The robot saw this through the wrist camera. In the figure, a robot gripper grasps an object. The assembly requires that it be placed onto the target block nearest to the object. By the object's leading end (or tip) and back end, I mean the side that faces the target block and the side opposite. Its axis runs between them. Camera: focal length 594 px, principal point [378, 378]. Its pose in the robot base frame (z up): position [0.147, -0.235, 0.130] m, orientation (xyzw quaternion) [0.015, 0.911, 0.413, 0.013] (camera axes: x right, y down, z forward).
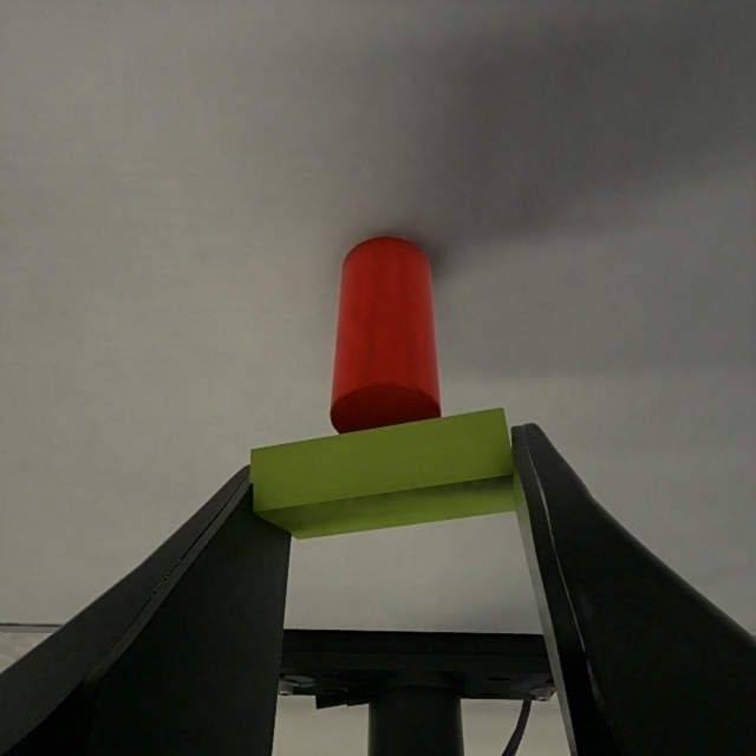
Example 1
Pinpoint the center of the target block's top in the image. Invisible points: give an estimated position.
[385, 419]

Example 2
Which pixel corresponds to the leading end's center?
[387, 450]

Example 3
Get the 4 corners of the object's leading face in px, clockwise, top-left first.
[249, 448], [503, 406], [511, 452], [297, 484]

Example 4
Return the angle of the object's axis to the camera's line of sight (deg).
69°

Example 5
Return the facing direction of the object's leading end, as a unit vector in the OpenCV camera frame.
[-0.07, -0.88, 0.47]

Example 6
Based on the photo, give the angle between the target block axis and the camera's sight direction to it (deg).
53°

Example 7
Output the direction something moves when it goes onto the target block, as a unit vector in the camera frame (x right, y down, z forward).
[0.01, -0.75, 0.66]

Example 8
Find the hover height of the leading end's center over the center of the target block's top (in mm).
8.3 mm

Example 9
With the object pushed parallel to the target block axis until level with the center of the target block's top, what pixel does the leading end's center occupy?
[387, 418]

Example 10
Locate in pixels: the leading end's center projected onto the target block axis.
[385, 450]

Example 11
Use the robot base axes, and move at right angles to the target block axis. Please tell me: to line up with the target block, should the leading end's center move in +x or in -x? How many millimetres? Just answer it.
+x, 0.4 mm

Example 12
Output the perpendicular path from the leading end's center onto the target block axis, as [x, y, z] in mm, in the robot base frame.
[0.4, 0.2, 0.0]

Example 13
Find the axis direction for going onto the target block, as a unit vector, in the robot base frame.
[0.00, 0.00, -1.00]

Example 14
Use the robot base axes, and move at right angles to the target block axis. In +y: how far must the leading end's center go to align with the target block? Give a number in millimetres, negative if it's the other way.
0.2

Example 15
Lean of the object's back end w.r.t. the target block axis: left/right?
Right

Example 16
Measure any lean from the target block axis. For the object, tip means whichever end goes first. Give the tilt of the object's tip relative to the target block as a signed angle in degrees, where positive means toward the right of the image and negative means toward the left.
-4°

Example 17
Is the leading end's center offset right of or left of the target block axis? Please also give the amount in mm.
Right, 0.4 mm

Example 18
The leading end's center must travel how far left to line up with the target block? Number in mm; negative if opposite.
0.4

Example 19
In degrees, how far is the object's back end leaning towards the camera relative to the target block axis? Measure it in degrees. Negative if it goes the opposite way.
-13

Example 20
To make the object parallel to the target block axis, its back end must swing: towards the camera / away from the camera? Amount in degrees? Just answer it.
Towards, 13°
